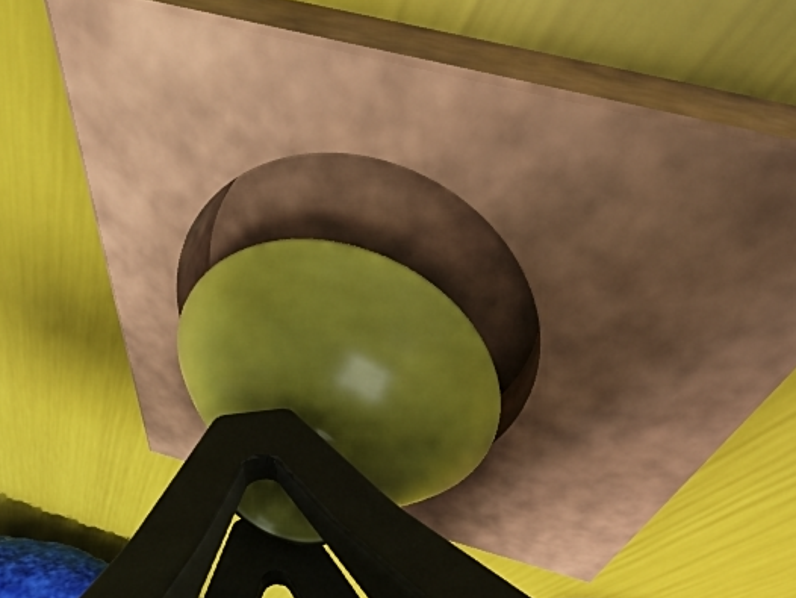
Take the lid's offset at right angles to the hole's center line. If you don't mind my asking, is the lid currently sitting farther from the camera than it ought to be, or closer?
farther

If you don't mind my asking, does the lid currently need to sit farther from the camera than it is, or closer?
closer
